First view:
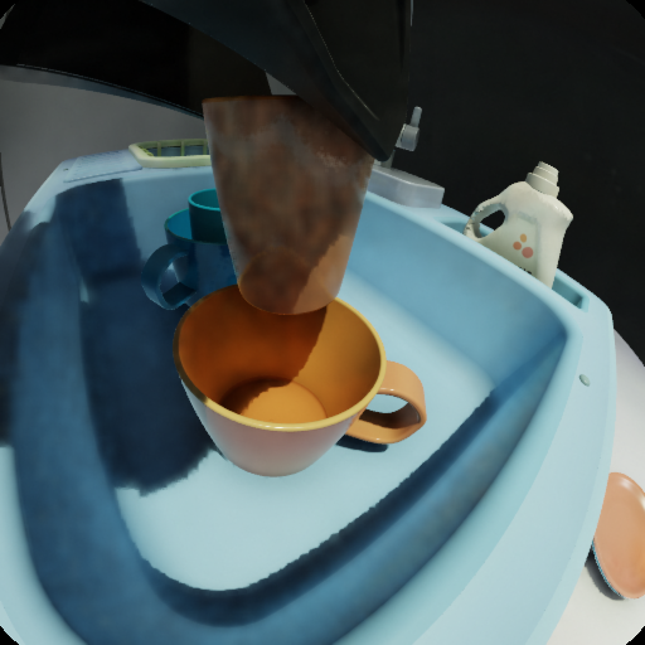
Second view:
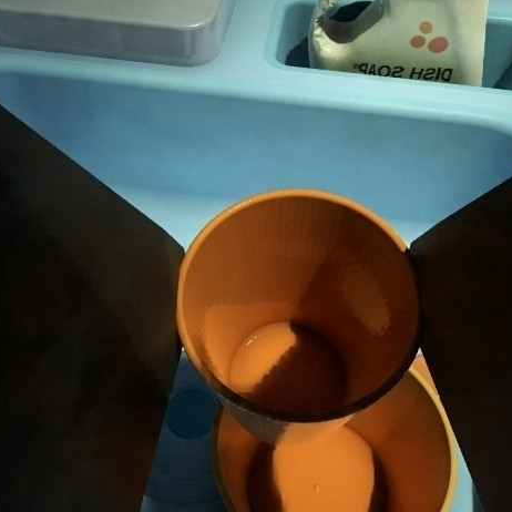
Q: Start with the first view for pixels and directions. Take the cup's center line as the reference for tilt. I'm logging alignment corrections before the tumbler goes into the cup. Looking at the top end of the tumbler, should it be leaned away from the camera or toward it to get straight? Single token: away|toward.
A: away
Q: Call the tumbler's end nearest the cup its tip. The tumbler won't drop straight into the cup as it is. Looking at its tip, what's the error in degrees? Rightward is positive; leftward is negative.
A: +7°
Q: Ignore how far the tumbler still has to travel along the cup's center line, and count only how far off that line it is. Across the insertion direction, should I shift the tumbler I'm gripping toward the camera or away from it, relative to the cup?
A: I should shift it toward the camera.
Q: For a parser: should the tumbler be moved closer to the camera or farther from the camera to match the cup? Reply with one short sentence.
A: It should be moved closer to the camera.
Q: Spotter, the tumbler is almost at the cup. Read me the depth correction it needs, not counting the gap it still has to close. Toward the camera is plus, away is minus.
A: +16 mm
